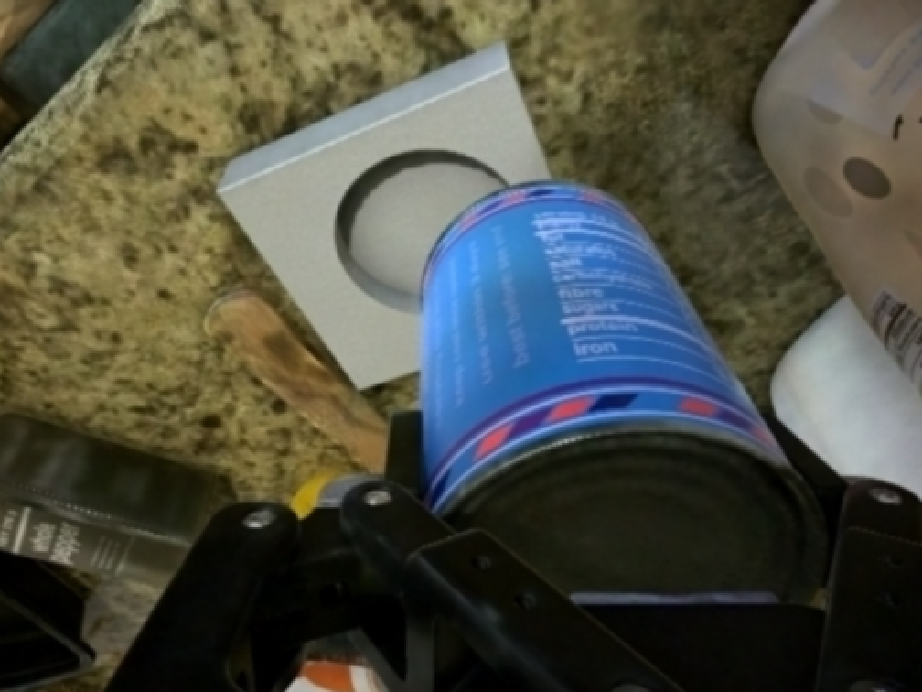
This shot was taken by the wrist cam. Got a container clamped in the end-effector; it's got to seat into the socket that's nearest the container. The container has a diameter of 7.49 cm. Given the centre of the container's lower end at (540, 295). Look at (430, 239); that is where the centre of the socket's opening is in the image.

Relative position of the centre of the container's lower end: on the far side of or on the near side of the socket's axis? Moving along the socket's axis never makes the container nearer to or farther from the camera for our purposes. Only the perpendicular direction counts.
near side

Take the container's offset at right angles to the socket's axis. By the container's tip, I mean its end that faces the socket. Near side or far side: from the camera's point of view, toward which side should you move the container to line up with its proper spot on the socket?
Far side

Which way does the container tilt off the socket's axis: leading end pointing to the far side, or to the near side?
far side

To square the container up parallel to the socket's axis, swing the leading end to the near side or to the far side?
near side
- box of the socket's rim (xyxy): [334, 149, 526, 315]
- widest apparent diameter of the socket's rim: 193 px
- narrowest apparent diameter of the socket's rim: 165 px
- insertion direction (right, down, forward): [-0.03, -0.65, 0.76]
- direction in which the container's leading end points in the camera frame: [-0.03, -0.54, 0.84]
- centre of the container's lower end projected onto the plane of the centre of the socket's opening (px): (518, 180)
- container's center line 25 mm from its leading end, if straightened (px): (550, 348)
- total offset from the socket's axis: 43.8 mm
